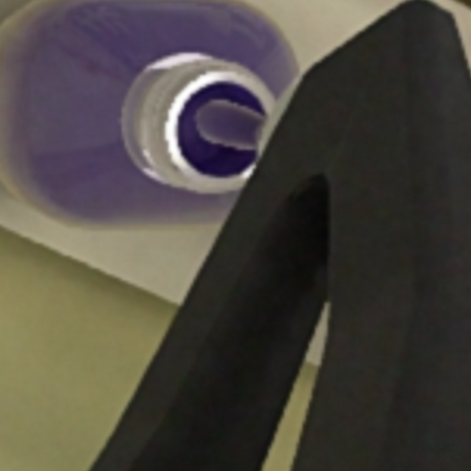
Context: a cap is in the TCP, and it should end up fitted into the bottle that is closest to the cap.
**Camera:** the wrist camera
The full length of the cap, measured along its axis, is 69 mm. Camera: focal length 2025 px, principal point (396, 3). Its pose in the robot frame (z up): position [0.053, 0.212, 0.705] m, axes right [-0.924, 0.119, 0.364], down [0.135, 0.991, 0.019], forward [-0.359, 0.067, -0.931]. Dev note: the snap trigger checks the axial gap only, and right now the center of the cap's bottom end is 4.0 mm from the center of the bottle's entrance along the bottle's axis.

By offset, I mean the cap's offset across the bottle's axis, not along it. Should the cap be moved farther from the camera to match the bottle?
Yes
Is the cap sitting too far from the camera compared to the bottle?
No
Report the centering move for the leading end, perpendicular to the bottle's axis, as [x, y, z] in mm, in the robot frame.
[-2.3, 1.7, 0.0]
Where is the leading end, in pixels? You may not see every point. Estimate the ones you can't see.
(209, 118)
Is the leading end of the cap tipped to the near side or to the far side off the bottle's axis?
near side
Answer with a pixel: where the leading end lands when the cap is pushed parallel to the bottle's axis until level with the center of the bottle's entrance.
(197, 115)
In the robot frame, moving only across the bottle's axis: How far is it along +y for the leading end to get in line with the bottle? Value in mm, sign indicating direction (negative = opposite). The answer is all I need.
2
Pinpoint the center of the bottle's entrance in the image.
(222, 129)
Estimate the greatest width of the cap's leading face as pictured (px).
43 px
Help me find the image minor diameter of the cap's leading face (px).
38 px
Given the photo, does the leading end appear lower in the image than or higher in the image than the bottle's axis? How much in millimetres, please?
higher, 1 mm
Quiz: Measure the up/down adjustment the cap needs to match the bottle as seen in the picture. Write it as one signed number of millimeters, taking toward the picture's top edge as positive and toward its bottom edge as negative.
-1 mm
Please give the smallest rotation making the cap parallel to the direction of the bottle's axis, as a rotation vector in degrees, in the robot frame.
[4, 8, 0]
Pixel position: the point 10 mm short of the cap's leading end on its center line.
(256, 132)
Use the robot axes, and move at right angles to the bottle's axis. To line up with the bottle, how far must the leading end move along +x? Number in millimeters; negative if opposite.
-2
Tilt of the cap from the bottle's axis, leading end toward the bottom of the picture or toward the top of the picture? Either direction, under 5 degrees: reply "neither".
neither
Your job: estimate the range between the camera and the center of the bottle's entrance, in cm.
19.5 cm
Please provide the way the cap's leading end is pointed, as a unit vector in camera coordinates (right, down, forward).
[-0.50, -0.07, 0.87]
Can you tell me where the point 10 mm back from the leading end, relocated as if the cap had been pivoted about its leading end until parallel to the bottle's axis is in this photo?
(241, 127)
